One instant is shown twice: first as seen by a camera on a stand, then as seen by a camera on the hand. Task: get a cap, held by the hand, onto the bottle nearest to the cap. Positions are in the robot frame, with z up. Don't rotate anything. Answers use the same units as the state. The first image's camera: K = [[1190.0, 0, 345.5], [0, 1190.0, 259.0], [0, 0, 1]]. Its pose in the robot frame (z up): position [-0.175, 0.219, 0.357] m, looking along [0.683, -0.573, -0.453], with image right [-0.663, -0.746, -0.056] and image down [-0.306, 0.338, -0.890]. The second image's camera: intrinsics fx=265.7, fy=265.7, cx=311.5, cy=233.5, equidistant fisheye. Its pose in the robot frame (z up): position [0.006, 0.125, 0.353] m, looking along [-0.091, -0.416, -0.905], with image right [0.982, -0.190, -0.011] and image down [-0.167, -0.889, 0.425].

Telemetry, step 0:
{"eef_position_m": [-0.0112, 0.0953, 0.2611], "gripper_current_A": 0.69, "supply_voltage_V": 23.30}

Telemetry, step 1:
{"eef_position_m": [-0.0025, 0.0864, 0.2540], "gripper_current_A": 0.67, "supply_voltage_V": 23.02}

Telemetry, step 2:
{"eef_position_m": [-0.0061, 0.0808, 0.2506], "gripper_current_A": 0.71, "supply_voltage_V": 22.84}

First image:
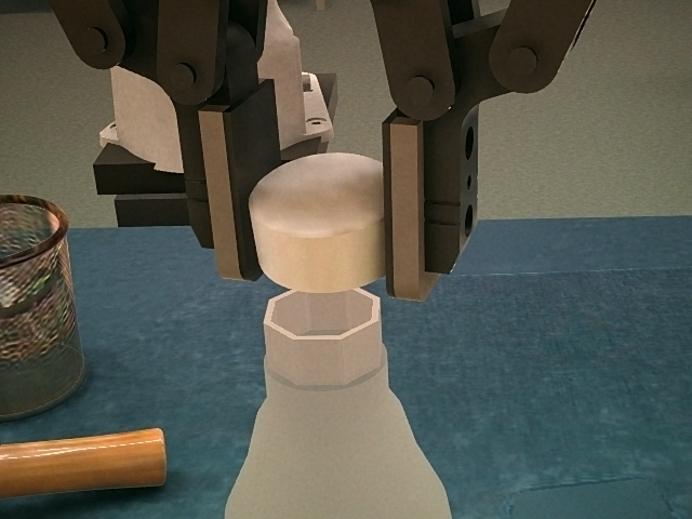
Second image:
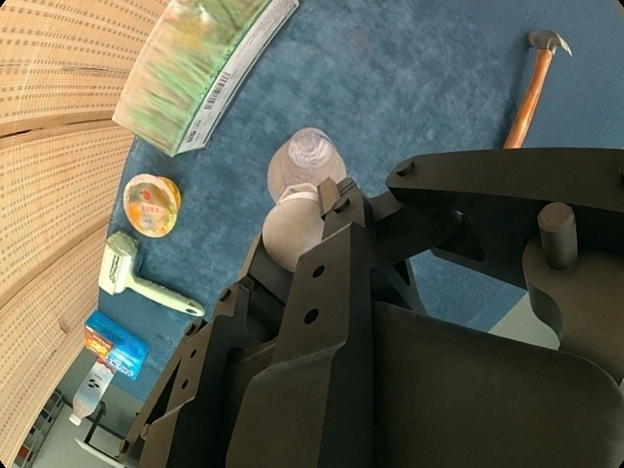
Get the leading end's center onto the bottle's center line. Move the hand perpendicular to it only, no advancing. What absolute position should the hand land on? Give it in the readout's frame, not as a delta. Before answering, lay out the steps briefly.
Now at [-0.0061, 0.0808, 0.2506]
Move by [-0.0007, 0.0043, 0.0000]
x: -0.0061 - 0.0007 = -0.0068
y: 0.0808 + 0.0043 = 0.0851
z: 0.2506 + 0.0000 = 0.2506
So: [-0.0068, 0.0851, 0.2506]
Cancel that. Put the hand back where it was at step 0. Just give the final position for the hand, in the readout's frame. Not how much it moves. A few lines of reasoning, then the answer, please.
Now at [-0.0061, 0.0808, 0.2506]
Move by [-0.0051, 0.0145, 0.0105]
x: -0.0061 - 0.0051 = -0.0112
y: 0.0808 + 0.0145 = 0.0953
z: 0.2506 + 0.0105 = 0.2611
So: [-0.0112, 0.0953, 0.2611]
